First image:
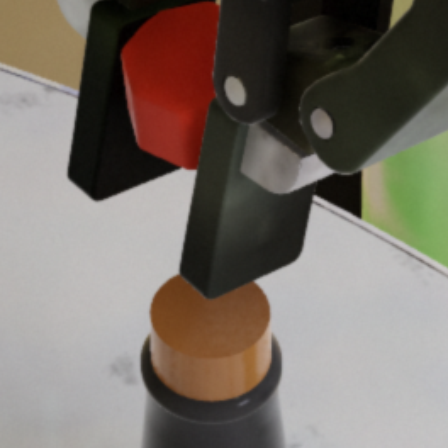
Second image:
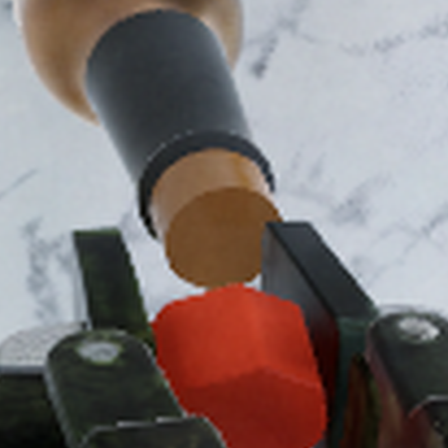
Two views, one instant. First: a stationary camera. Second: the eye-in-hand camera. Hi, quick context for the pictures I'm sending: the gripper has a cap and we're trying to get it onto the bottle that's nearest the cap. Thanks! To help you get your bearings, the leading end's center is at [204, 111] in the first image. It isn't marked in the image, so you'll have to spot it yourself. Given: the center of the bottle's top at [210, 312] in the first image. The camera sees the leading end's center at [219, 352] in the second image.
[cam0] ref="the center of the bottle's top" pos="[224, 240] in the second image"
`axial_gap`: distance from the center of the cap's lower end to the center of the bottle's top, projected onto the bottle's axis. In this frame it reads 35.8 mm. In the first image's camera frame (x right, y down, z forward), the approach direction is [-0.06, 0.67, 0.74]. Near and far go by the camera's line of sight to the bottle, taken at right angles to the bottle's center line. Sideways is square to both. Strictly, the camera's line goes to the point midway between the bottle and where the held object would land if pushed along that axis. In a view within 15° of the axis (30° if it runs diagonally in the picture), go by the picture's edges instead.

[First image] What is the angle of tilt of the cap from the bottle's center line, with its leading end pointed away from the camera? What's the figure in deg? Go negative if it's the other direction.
+4

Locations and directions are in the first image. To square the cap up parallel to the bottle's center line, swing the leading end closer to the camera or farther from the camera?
Closer

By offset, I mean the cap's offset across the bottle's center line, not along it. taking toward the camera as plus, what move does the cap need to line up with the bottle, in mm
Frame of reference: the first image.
+11.4 mm

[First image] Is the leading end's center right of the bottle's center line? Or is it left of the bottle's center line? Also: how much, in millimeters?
Left, 0.8 mm

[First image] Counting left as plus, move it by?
-0.8 mm

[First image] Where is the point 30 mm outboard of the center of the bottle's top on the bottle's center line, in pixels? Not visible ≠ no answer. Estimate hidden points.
[209, 188]

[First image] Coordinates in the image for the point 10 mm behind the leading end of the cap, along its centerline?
[198, 70]

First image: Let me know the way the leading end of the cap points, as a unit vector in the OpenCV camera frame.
[0.02, 0.61, 0.79]

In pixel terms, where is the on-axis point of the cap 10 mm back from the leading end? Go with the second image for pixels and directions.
[233, 408]

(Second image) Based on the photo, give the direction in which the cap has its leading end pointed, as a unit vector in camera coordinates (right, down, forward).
[-0.06, -0.65, 0.75]

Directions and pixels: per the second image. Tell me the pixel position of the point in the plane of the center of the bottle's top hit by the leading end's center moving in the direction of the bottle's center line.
[171, 208]

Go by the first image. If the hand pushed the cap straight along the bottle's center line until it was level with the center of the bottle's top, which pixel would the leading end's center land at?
[205, 260]
